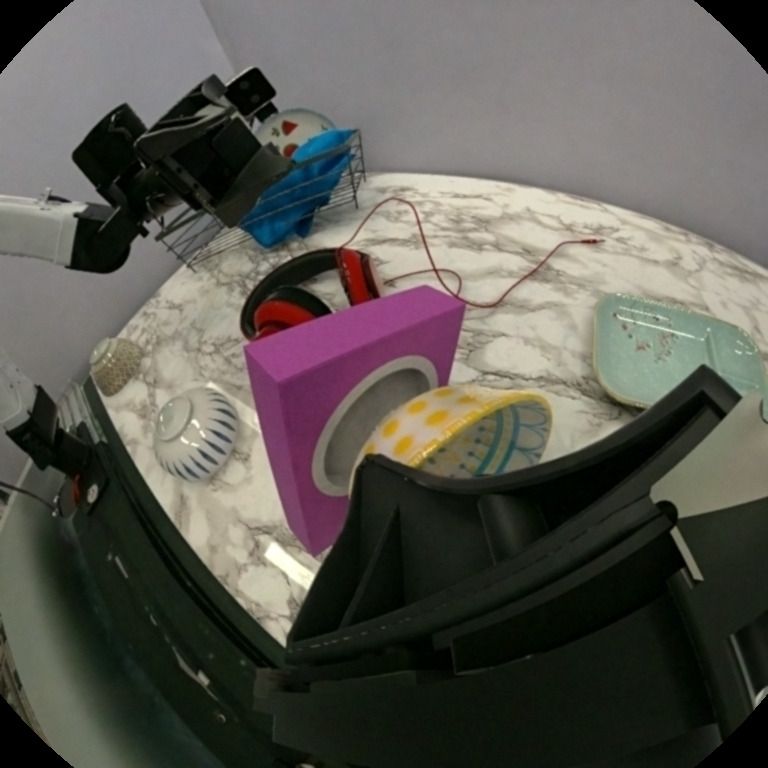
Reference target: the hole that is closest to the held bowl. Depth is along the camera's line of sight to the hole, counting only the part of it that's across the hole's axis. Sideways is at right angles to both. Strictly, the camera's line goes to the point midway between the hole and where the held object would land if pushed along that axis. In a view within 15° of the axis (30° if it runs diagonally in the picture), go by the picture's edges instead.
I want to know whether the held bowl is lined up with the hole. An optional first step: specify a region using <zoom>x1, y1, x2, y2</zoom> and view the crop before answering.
<zoom>270, 330, 500, 560</zoom>
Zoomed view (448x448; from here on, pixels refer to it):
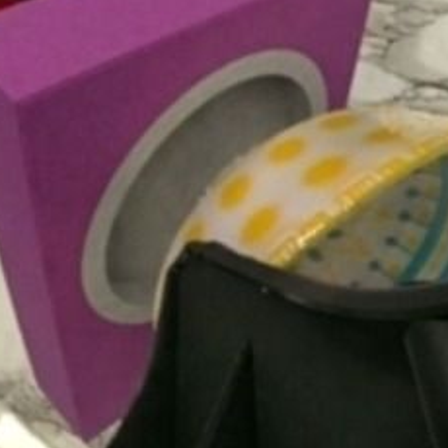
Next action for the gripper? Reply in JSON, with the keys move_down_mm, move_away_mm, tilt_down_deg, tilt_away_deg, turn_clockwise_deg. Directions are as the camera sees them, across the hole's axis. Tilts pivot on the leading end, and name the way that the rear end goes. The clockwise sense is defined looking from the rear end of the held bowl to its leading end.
{"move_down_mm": 6.6, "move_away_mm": -15.3, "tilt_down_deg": -8, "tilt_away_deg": 11, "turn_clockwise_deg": 0}
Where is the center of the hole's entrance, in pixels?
(218, 198)
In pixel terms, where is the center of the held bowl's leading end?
(266, 207)
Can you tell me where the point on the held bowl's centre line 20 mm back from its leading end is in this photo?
(305, 251)
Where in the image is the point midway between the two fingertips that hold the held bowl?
(243, 237)
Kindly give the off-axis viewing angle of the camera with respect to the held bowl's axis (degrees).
55 degrees
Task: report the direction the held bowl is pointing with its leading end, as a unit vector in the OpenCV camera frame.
[-0.51, -0.52, 0.69]
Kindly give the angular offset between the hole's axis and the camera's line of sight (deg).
62 degrees
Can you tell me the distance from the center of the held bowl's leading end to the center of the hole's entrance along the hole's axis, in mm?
6.0 mm
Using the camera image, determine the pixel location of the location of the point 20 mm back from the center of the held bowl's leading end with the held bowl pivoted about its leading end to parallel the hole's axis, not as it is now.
(317, 247)
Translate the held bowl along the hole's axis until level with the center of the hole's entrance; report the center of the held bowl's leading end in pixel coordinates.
(251, 195)
